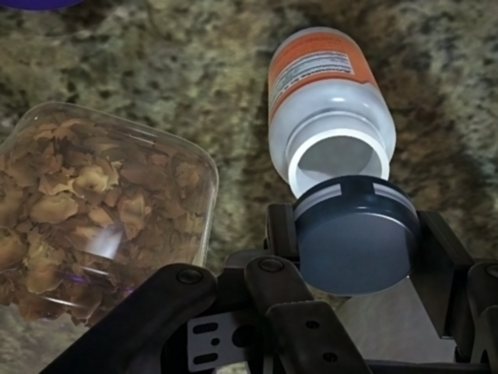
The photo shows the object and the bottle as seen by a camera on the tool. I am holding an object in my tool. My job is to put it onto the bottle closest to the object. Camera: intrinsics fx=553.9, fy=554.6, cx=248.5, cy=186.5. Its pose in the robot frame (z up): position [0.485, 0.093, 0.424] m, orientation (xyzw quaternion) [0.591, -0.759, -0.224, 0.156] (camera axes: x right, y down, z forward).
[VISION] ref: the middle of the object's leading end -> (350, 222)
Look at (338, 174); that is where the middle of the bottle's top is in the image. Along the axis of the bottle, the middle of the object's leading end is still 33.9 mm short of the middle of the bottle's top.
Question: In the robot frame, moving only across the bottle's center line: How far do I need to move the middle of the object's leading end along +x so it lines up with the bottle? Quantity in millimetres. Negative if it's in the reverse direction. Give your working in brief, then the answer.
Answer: Move right ≈ -0.5 mm, along [0.01, -1.00, 0.00]
Move farther from the camera ≈ 2.5 mm, along [-1.00, -0.01, 0.00]
x: -0.5 × 0.01 + 2.5 × -1.0 = -2.5 mm
So: -2.5

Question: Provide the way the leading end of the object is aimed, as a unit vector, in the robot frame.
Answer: [0.16, -0.04, -0.99]

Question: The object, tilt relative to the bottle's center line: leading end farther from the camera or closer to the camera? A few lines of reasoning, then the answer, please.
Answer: If it were straight, the object would be seen about 36° from end-on
It's seen about 45° from end-on
Its back end leans 45 - 36 = 9° farther from the camera, so its leading end points closer to the camera
So: Closer

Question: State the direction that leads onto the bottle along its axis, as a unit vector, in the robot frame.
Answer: [0.00, 0.00, -1.00]

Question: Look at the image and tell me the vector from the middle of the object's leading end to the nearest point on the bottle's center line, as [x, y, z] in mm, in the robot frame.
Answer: [-2.5, 0.4, 0.0]

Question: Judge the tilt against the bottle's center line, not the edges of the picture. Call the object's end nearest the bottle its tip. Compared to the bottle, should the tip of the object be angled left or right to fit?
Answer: Left.

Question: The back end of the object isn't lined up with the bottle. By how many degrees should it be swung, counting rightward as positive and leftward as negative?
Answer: +3°

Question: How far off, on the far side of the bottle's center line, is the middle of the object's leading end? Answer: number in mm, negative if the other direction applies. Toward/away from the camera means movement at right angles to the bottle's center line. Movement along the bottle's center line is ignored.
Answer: -2.5

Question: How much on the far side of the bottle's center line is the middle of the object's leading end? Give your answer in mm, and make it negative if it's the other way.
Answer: -2.5
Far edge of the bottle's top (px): (347, 214)
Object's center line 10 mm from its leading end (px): (354, 246)
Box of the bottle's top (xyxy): [288, 128, 389, 215]
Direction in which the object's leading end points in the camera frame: [0.03, -0.66, 0.75]
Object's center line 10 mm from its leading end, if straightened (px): (355, 242)
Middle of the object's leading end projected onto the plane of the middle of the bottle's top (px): (338, 167)
